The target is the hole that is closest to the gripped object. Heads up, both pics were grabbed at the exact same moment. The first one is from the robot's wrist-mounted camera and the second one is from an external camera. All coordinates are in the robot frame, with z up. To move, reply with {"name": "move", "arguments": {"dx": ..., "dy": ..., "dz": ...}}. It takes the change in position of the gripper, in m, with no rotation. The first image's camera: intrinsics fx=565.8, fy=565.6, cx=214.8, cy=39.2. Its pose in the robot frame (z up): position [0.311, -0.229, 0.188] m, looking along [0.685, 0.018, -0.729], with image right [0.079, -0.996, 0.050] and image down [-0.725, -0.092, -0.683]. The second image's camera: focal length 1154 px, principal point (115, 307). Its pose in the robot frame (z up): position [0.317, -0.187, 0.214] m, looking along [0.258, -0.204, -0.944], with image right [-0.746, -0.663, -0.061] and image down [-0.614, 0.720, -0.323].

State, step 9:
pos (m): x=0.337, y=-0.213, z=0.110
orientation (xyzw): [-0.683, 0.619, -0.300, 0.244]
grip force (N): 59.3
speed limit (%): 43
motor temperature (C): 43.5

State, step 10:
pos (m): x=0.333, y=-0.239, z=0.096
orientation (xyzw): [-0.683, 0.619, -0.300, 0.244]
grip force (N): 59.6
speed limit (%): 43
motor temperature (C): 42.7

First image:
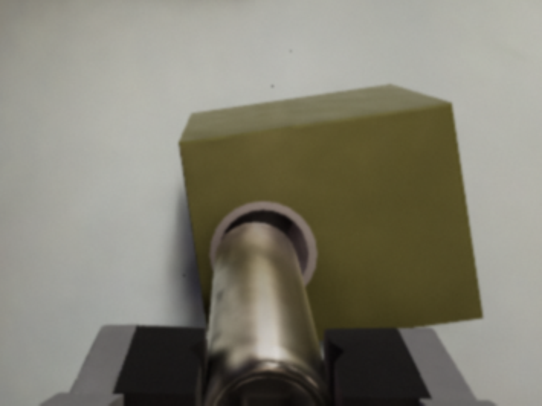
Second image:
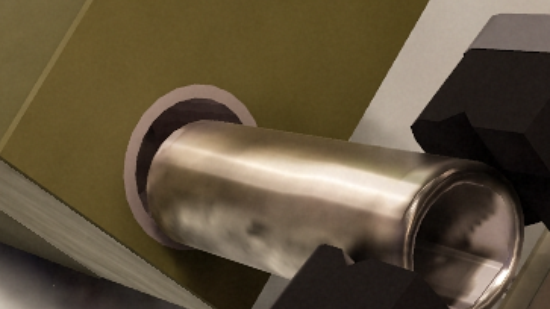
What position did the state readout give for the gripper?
x=0.333, y=-0.239, z=0.096
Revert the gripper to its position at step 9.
{"name": "move", "arguments": {"dx": 0.004, "dy": 0.026, "dz": 0.014}}
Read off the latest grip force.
59.6 N
